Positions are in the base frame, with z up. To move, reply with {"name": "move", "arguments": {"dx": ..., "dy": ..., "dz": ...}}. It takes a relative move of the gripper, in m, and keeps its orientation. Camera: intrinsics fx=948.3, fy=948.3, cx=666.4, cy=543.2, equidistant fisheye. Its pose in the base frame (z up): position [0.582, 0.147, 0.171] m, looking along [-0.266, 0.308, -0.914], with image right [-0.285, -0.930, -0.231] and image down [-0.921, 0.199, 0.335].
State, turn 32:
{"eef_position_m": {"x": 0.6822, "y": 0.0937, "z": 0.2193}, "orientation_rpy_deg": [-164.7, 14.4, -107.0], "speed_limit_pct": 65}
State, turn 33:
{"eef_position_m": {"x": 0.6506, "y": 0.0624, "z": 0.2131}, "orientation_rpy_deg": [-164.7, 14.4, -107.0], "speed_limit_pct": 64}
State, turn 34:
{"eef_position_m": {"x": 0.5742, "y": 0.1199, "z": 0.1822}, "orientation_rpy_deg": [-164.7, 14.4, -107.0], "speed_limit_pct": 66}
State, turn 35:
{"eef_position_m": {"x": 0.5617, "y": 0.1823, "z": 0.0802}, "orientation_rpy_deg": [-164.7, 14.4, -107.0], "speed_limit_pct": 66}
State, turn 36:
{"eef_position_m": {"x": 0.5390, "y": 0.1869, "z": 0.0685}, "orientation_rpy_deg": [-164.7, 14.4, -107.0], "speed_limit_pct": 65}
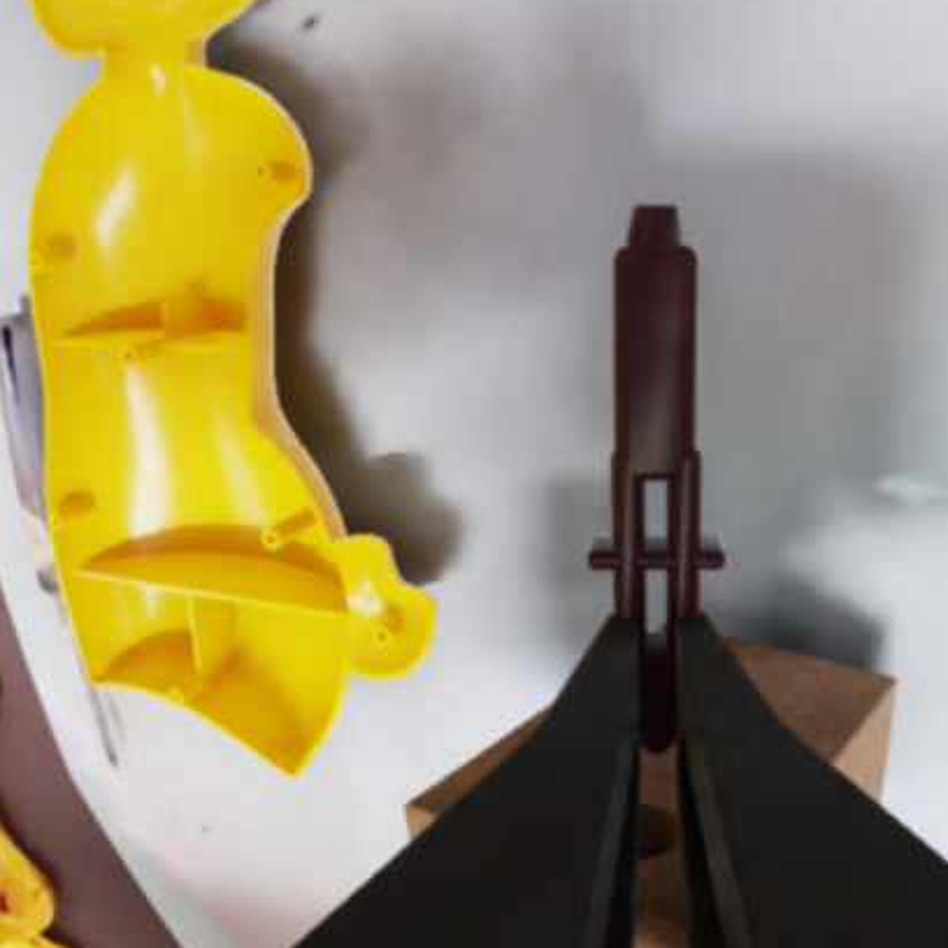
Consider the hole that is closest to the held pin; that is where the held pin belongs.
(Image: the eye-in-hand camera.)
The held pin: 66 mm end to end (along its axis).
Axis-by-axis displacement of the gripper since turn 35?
{"x": -0.0227, "y": 0.0046, "z": -0.0117}

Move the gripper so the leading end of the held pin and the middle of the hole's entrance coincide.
{"name": "move", "arguments": {"dx": -0.0134, "dy": 0.0079, "dz": -0.0020}}

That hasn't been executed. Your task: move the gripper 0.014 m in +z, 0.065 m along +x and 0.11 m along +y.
{"name": "move", "arguments": {"dx": 0.0650, "dy": 0.1100, "dz": 0.0140}}
